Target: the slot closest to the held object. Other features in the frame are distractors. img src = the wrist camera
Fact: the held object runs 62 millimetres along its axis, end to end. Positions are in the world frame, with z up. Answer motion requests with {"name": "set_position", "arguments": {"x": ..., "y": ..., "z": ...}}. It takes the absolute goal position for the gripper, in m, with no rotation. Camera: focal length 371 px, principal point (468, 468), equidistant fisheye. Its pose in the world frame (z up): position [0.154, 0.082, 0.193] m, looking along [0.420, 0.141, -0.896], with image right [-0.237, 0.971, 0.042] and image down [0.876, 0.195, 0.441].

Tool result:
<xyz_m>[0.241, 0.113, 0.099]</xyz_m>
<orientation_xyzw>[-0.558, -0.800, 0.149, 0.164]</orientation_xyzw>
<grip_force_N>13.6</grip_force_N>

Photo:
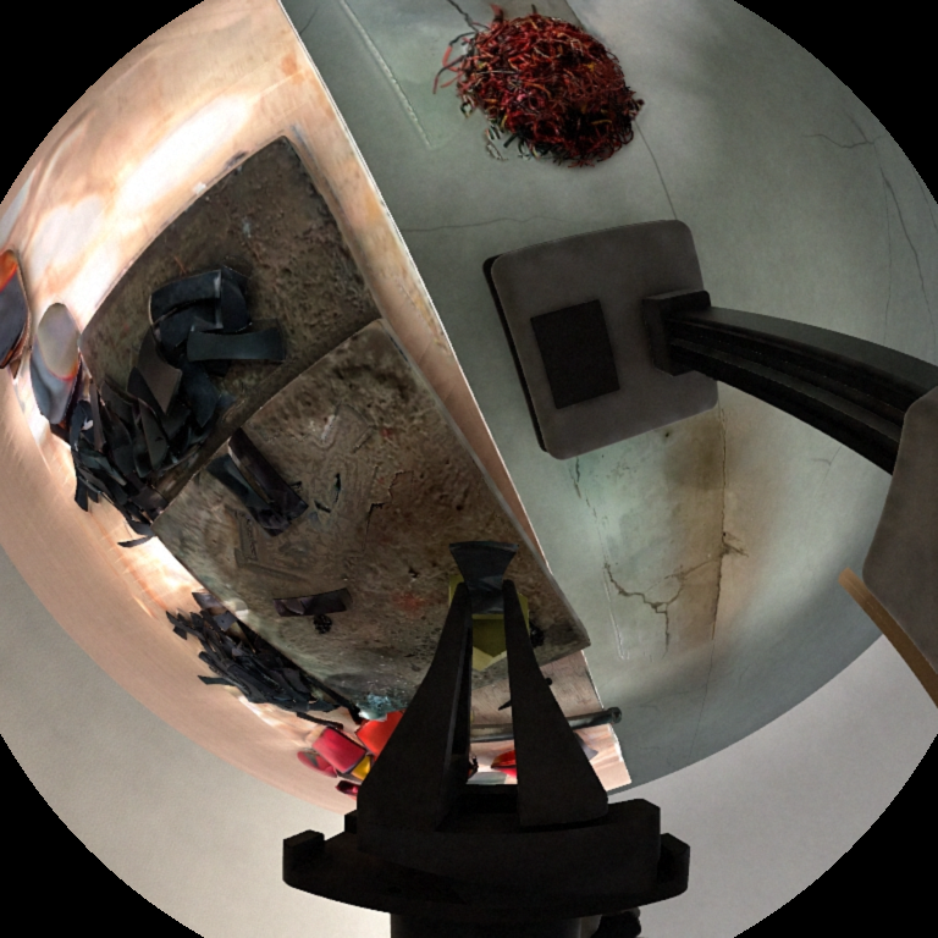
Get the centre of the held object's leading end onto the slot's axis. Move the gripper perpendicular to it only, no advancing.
{"name": "set_position", "arguments": {"x": 0.241, "y": 0.113, "z": 0.099}}

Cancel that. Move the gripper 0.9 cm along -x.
{"name": "set_position", "arguments": {"x": 0.232, "y": 0.113, "z": 0.099}}

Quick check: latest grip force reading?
13.6 N
